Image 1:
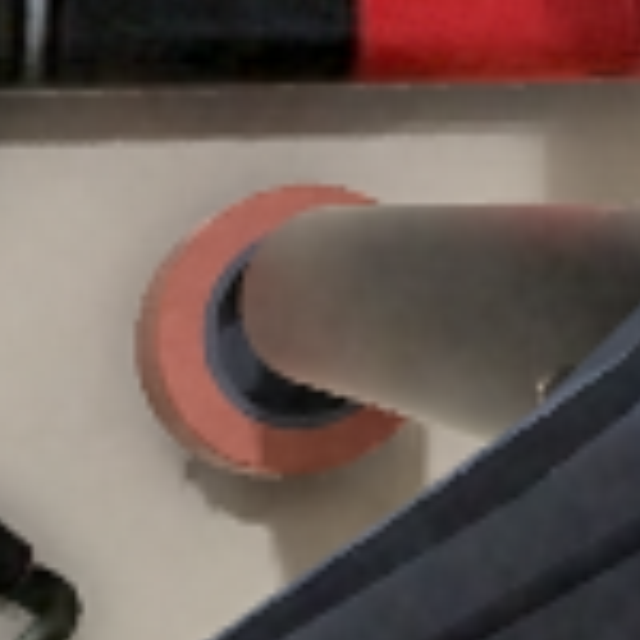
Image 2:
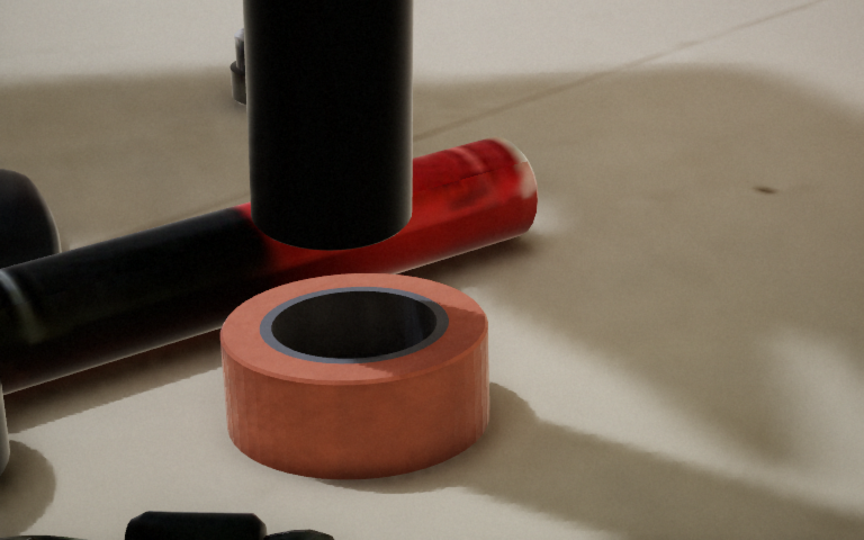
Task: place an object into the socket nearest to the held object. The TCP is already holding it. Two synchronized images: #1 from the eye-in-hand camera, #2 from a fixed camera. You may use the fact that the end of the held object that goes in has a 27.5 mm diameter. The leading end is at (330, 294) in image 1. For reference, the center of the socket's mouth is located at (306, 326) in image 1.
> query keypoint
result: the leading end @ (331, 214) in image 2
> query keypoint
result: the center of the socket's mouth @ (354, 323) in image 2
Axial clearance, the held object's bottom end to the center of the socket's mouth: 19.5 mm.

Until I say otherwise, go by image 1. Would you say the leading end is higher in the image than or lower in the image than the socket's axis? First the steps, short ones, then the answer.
Leading end at (330, 294), socket at (306, 326)
Gap along the axis ≈ 19.5 mm
Pushed straight in, it lands at (299, 303)
Its miss has a component of 22.4 px toward the top of the picture
Scale that way ≈ 6.24 px/mm
Offset = 22.4 / 6.24 = 3.6 mm
Answer: higher
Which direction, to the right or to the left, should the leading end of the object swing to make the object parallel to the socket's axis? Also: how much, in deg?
1 deg left
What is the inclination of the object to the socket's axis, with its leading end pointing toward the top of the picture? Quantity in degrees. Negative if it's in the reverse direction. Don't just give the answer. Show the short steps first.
Leading end at (330, 294)
50 mm back along its center line: (416, 307)
If it were straight, that would be at (427, 265)
The difference has a component of 41.7 px toward the bottom of the picture
At about 7.46 px/mm, that's 41.7 / 7.46 = 5.6 mm
Its back end leans asin(5.6 / 50) = 6° that way, so its leading end points toward the top of the picture
Answer: +6
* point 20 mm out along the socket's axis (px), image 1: (339, 317)
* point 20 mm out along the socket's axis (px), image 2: (349, 216)
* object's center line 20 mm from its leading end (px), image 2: (330, 107)
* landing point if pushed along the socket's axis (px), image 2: (337, 318)
